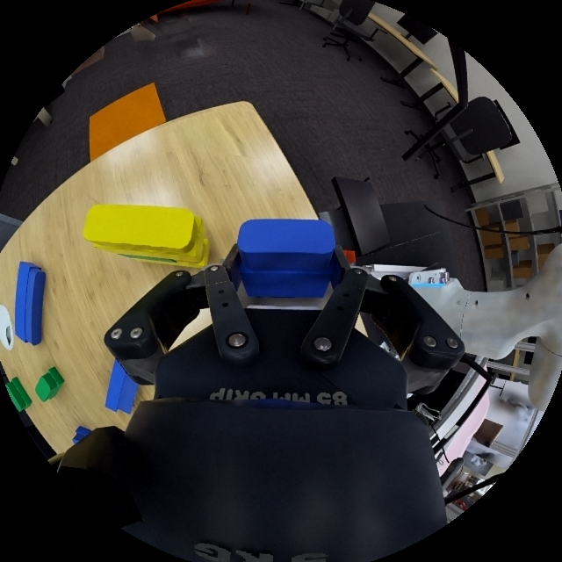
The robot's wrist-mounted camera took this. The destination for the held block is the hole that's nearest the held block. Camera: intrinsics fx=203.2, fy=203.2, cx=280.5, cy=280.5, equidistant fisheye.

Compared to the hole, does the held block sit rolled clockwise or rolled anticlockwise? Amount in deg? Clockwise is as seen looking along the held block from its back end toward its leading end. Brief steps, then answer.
Across its leading end, its midline runs from [249, 280] to [322, 280]
Matched to the hole, that would run from [249, 280] to [322, 280]
So it's rolled about 0°
So: 0 deg

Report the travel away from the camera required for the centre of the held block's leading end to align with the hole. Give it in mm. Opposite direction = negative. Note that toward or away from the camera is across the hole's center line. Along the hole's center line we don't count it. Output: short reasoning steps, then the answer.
Leading end at [285, 280], hole at [285, 280]
Gap along the axis ≈ 6.2 mm
Pushed straight in, it lands at [285, 284]
Its miss has a component of 3.5 px nearer to the camera
Scale that way ≈ 0.96 px/mm
Offset = 3.5 / 0.96 = 3.6 mm
So: 3.6

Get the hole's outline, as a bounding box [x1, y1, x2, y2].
[246, 264, 324, 298]

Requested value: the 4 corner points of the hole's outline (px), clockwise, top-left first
[250, 264], [320, 265], [324, 298], [246, 297]

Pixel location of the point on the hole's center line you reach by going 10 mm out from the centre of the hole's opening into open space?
[285, 274]

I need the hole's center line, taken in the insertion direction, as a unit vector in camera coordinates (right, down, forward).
[0.00, 0.53, 0.85]

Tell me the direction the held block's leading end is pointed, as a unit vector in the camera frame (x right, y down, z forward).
[0.02, 0.48, 0.88]

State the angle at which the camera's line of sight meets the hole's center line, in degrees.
32

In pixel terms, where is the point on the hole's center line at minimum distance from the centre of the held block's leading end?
[285, 276]
